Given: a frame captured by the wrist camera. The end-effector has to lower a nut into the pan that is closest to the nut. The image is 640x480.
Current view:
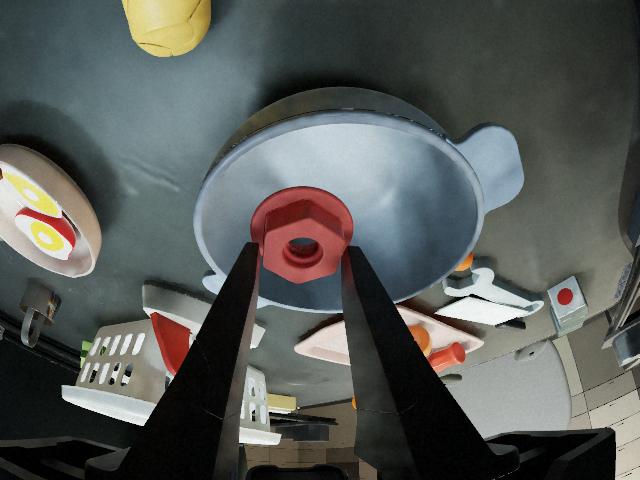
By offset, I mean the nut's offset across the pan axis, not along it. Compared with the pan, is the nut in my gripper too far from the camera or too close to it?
It's too close to the camera.
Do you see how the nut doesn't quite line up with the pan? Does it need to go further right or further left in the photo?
It needs to go further right.
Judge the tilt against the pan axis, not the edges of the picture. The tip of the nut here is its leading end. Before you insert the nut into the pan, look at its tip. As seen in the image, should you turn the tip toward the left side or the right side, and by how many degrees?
The right side, 3 degrees
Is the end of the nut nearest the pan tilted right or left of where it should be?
left
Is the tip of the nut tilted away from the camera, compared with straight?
Yes
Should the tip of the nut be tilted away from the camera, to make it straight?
No
